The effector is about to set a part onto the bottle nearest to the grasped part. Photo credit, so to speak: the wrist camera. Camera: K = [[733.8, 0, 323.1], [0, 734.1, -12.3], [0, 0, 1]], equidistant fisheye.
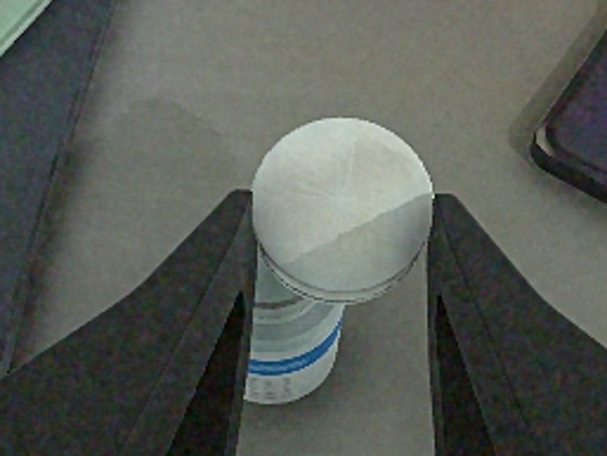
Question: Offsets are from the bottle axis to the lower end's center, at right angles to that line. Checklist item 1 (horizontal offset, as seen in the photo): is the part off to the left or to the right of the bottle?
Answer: Right
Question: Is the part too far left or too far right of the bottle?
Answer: right
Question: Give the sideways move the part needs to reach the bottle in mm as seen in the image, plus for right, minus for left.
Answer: -11.7 mm
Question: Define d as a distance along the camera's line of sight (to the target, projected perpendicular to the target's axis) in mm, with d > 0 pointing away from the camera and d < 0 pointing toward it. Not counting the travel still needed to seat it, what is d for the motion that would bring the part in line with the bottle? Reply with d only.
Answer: 1.5
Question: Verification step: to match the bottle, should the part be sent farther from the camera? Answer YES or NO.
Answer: YES
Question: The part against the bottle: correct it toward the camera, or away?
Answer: away
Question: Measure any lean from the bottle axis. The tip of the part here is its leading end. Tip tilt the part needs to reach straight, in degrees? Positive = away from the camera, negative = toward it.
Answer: -21°
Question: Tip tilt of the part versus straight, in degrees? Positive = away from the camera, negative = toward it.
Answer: +21°
